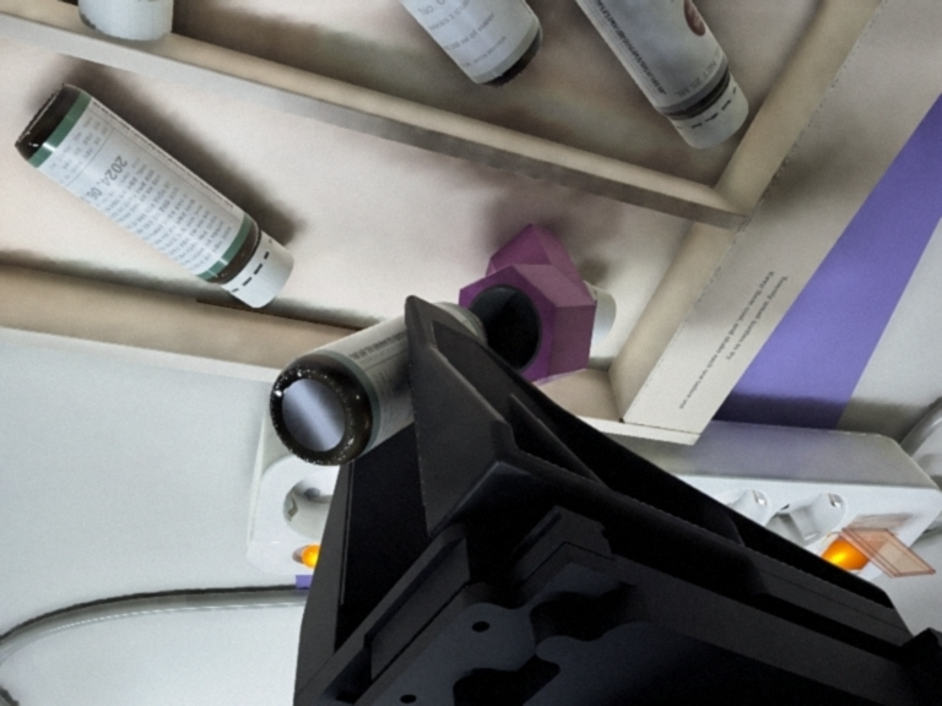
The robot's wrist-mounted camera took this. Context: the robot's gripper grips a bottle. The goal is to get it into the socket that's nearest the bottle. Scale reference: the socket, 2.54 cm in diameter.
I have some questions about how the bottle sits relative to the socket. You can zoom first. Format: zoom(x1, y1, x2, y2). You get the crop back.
zoom(200, 120, 650, 570)
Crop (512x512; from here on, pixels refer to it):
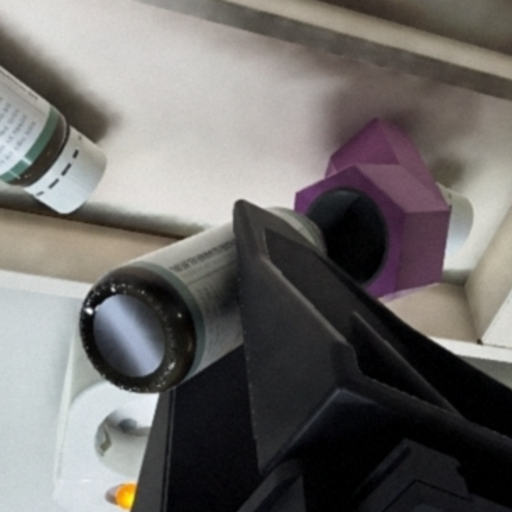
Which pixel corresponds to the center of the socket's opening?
[343, 240]
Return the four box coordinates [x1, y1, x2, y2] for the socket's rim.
[304, 191, 385, 288]
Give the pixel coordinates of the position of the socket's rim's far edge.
[304, 244]
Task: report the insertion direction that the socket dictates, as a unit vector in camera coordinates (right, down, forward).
[0.58, -0.08, 0.81]
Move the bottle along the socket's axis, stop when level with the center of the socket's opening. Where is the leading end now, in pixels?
[342, 243]
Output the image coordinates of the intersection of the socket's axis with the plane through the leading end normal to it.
[298, 244]
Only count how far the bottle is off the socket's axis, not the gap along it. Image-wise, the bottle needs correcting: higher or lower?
Higher
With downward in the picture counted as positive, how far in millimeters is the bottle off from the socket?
+0.7 mm
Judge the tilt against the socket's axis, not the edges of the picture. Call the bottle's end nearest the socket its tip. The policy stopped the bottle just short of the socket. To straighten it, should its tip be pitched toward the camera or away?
Its tip should be pitched toward the camera.
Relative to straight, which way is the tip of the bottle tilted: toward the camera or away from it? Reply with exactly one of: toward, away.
away
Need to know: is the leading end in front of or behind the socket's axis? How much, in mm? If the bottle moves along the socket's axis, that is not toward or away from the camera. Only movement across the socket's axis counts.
0.4 mm behind
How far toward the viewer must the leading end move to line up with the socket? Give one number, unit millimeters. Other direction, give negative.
+0.4
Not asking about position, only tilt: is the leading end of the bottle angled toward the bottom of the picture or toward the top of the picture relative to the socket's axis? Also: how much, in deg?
10° up
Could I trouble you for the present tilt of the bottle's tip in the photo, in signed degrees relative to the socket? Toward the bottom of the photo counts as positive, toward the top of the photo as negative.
-10°
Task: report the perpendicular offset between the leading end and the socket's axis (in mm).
0.8
